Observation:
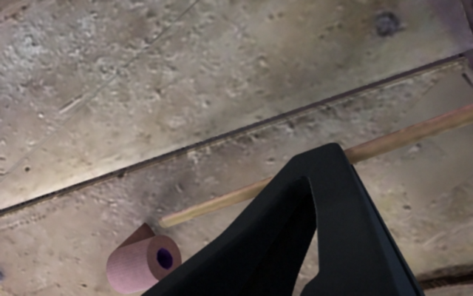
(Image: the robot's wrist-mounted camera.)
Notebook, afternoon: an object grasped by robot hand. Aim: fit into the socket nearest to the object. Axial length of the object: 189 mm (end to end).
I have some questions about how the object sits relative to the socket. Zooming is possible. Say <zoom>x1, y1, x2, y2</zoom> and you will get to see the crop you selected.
<zoom>120, 150, 250, 280</zoom>
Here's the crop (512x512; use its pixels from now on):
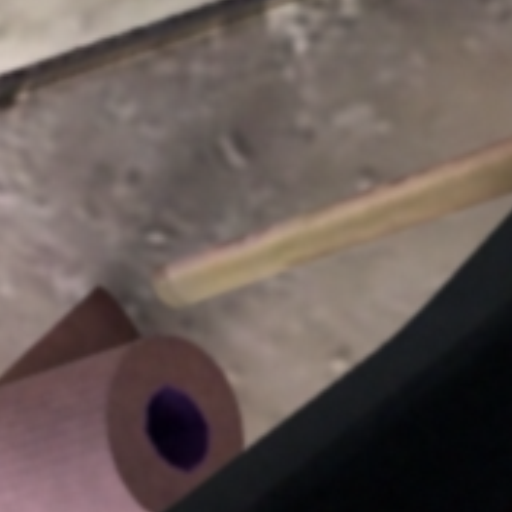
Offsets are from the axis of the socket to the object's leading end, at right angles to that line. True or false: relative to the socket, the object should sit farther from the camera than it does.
False
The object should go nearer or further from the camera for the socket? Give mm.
Nearer, 2.6 mm.
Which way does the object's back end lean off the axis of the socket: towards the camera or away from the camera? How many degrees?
away, 0.1°
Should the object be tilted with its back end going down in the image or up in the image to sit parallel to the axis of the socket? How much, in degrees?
0.0°
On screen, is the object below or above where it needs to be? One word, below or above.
above
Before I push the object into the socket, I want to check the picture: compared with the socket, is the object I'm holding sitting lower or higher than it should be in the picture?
higher
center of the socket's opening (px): (177, 429)
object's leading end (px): (168, 286)
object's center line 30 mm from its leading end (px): (433, 192)
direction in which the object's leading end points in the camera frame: [-0.78, 0.33, 0.53]
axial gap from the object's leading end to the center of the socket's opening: 1.1 mm
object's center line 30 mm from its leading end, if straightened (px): (432, 192)
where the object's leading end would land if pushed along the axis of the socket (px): (160, 289)
